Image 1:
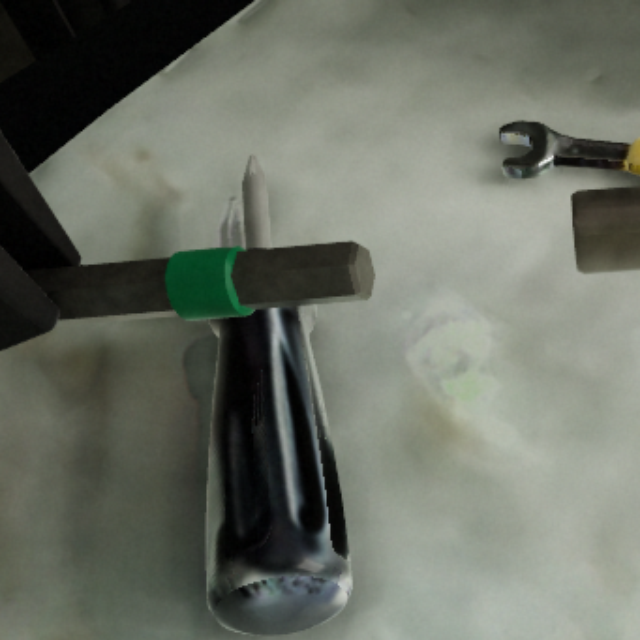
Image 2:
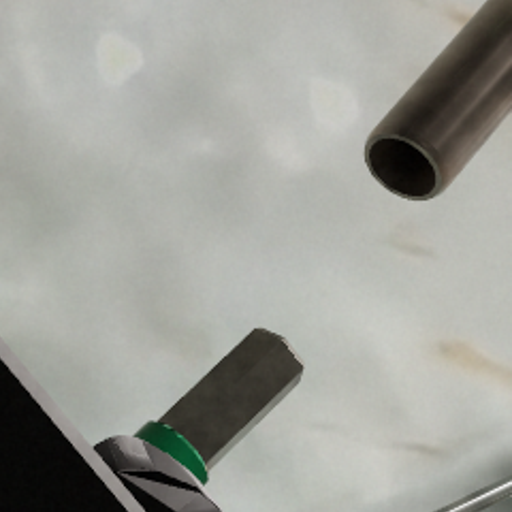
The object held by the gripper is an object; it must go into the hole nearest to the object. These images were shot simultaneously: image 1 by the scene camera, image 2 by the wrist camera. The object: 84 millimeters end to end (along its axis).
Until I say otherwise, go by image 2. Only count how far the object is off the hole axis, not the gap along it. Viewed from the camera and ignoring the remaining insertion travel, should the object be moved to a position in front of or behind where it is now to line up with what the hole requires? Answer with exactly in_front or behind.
in_front
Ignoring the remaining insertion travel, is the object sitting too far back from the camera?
Yes.
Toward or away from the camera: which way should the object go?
Toward the camera
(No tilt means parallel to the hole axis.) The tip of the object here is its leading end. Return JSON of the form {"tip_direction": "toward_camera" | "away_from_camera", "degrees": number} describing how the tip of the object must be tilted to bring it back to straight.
{"tip_direction": "away_from_camera", "degrees": 4}
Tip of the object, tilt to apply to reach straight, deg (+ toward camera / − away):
-4°
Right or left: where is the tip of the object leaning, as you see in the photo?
right
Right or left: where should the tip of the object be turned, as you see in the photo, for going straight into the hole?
left
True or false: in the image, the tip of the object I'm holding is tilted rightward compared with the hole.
True
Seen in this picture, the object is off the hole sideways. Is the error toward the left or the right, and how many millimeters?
Toward the right, 3.5 mm
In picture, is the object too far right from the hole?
Yes
